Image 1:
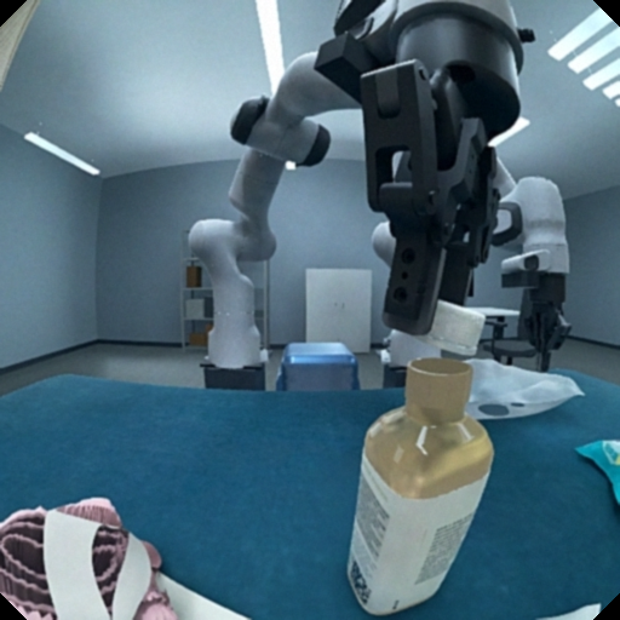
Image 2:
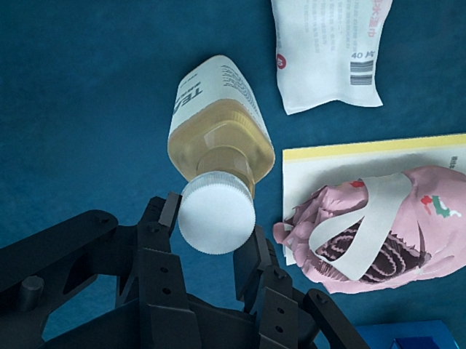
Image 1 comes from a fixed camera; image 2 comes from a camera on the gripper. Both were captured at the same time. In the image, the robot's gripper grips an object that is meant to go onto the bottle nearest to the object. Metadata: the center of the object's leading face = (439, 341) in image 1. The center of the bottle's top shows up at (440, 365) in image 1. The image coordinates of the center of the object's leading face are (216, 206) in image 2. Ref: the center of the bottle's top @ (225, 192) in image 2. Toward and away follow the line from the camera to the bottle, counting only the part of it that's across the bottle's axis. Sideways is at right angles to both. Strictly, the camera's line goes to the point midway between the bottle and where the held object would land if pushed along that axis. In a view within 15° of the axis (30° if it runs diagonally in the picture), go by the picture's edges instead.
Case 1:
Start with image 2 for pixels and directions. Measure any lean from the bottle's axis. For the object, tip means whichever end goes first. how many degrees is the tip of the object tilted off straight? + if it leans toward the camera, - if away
-15°
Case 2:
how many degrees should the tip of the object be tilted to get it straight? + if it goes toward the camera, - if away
+15°
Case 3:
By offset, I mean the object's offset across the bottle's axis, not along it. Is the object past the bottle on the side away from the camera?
Yes
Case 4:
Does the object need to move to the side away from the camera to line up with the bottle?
No
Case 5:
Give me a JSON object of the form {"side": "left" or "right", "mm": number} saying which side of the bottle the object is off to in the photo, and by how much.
{"side": "left", "mm": 5}
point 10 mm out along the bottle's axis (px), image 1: (442, 344)
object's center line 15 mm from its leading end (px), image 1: (448, 311)
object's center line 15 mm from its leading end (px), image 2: (216, 217)
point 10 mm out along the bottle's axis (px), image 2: (226, 203)
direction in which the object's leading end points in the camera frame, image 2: [-0.06, -0.28, 0.96]
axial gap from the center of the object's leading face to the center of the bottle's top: 11 mm
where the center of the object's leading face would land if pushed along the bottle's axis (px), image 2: (215, 194)
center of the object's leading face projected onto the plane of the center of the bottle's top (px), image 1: (437, 362)
